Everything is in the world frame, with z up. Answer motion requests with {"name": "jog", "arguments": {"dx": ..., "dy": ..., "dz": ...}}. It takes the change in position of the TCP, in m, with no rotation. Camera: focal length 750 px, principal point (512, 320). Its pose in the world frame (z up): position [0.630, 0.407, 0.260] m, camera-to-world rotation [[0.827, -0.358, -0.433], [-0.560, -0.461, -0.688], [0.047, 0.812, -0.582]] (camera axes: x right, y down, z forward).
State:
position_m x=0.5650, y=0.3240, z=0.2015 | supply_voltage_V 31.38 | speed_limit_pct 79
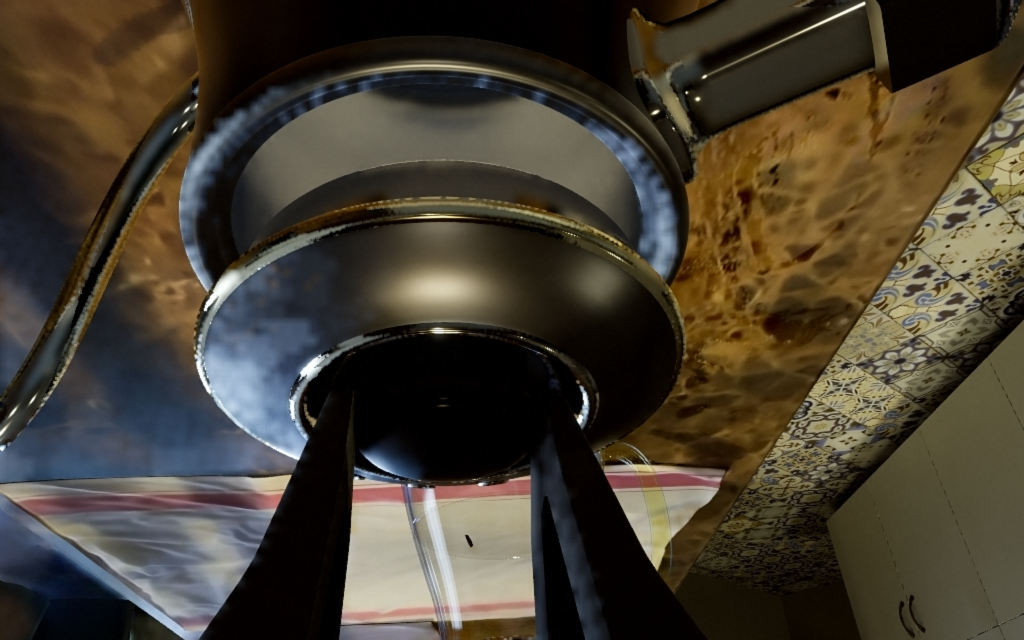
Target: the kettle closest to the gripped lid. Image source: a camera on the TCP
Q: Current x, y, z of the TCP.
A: x=0.5650, y=0.3240, z=0.2015
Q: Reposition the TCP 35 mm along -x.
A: {"name": "jog", "arguments": {"dx": -0.0350, "dy": 0.0000, "dz": 0.0000}}
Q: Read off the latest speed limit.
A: 79%
